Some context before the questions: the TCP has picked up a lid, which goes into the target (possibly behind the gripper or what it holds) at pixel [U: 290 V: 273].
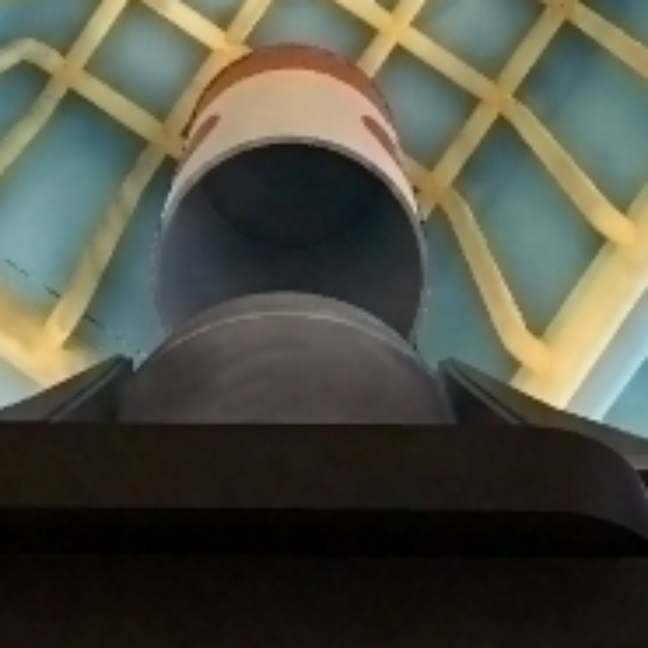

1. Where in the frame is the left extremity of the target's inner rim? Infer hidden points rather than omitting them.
(158, 266)
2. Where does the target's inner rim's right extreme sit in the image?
(424, 279)
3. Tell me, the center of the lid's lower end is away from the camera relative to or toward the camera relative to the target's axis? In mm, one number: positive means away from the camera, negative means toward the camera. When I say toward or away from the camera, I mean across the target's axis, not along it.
9
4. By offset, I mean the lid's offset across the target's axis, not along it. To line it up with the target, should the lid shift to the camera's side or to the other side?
the camera's side
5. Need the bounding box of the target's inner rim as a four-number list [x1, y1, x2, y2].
[158, 142, 422, 404]
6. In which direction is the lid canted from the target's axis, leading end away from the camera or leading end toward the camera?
Toward
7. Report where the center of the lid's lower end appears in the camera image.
(284, 420)
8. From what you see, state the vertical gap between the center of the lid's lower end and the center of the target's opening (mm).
23
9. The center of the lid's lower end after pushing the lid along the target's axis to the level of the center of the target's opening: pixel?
(287, 327)
